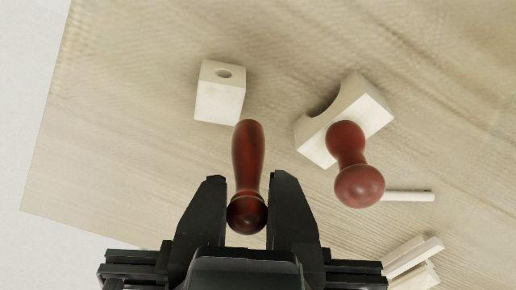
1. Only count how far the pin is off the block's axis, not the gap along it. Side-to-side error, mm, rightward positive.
18.9 mm
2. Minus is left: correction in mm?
-18.9 mm
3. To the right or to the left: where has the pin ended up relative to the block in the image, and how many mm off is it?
To the right, 18.9 mm
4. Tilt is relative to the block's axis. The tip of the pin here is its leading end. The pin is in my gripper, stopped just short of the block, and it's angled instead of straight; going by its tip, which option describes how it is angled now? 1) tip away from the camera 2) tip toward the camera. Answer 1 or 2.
1
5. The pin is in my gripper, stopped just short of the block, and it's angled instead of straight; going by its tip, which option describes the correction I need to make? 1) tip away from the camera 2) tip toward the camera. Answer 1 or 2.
2
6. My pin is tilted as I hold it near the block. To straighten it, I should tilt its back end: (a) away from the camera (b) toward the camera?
a
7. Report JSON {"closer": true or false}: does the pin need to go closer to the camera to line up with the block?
{"closer": true}
